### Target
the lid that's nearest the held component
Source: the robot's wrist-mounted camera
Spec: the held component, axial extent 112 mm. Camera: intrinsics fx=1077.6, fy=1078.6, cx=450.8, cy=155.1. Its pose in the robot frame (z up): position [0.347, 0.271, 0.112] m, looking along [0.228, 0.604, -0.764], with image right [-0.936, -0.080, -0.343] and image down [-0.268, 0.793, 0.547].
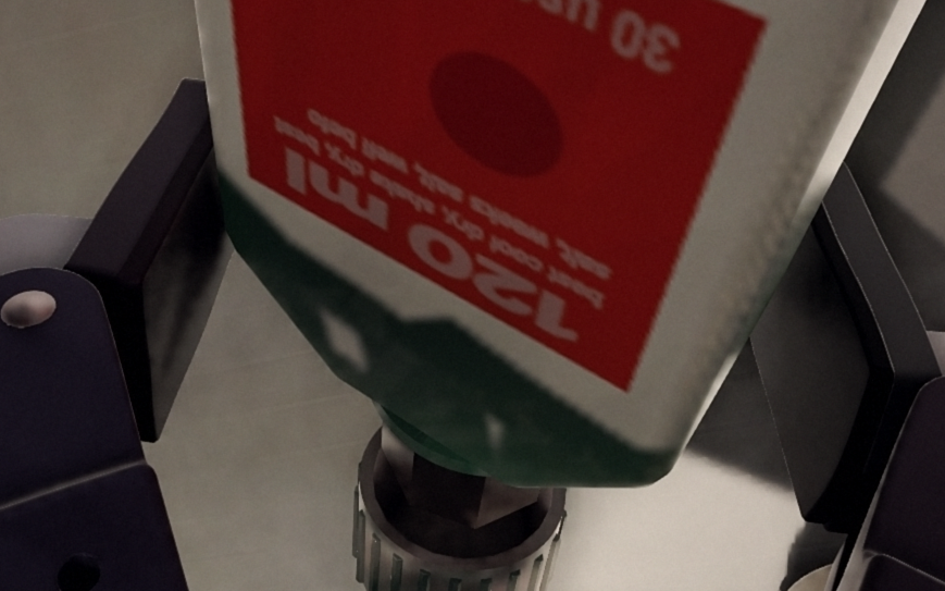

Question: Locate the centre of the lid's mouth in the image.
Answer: (463, 478)

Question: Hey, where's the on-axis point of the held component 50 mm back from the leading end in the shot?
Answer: (507, 226)

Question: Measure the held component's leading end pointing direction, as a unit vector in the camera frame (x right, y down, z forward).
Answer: [-0.07, 0.68, 0.73]

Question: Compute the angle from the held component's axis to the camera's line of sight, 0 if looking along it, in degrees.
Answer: 28°

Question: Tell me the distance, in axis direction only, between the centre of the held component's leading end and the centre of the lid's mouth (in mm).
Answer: 6 mm

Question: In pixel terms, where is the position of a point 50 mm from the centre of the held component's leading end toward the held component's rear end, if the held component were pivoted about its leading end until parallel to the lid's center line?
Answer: (507, 171)

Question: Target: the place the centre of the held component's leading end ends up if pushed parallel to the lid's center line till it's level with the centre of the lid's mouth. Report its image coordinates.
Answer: (465, 469)

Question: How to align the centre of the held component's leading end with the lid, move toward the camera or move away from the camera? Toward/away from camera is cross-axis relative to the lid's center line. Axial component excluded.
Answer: Toward

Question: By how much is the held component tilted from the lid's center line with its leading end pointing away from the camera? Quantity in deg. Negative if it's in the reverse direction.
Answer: 10

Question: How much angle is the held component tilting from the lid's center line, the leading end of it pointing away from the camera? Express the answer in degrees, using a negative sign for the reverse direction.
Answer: 10

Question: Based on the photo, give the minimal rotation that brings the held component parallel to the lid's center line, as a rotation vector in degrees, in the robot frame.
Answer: [10, 0, 3]

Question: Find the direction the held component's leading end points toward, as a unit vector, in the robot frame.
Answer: [0.05, 0.98, -0.17]

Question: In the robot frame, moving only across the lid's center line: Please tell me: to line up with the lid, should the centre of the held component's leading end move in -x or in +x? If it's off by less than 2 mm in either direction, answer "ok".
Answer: ok
